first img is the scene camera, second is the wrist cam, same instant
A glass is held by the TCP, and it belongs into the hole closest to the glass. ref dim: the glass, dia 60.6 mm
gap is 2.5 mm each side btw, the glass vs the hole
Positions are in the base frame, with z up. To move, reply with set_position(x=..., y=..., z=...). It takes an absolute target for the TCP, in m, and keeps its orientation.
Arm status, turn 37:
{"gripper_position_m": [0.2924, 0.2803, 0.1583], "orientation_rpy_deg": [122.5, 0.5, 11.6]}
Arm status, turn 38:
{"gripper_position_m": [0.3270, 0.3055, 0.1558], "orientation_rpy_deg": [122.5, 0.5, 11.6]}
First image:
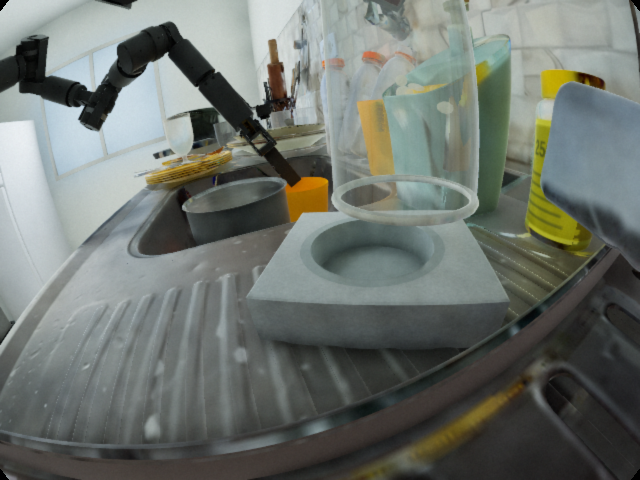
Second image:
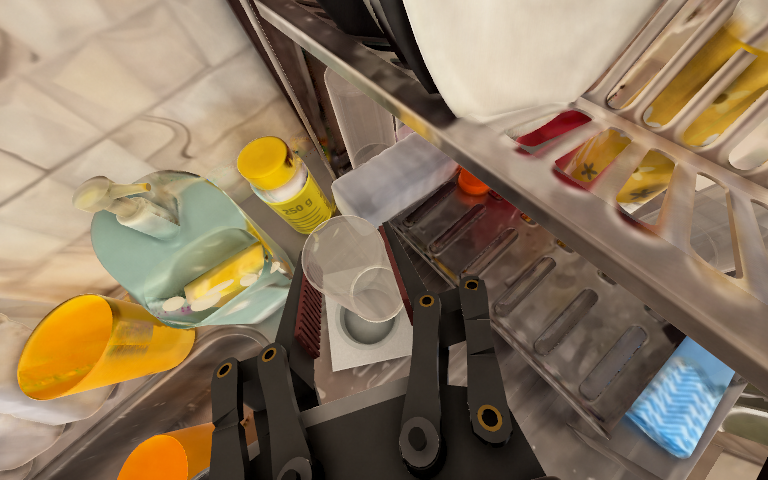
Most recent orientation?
[122.5, 0.5, 11.6]

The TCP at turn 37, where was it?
[0.2924, 0.2803, 0.1583]

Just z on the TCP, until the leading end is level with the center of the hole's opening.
set_position(x=0.3270, y=0.3055, z=0.1245)
